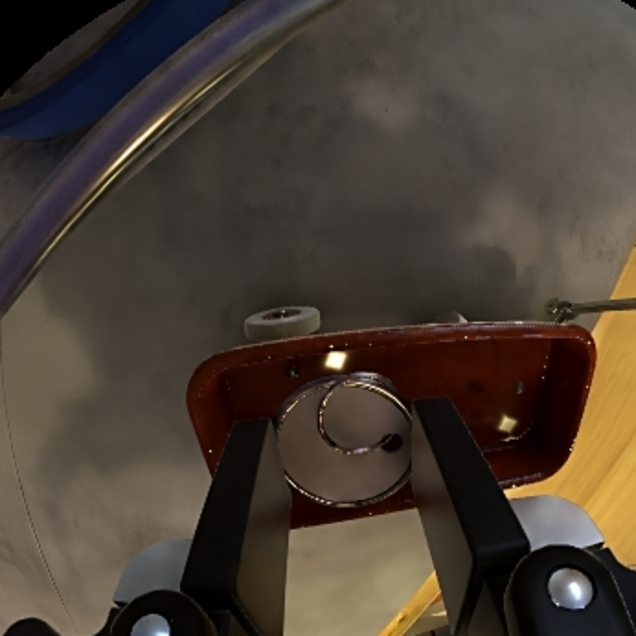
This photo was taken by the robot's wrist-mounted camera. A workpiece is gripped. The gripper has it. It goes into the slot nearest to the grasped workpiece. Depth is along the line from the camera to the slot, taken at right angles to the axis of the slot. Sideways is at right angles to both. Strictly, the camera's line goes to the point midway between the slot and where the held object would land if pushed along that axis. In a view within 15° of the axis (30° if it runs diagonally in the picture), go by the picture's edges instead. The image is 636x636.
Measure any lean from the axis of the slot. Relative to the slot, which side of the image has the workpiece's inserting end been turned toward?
Right
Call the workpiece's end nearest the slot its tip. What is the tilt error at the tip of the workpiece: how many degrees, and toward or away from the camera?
2° away from the camera
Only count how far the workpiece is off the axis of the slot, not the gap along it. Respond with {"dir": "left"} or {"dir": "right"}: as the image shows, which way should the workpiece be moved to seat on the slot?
{"dir": "right"}
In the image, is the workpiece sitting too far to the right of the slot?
No
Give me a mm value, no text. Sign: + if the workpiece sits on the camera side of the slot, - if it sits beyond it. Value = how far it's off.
10.5
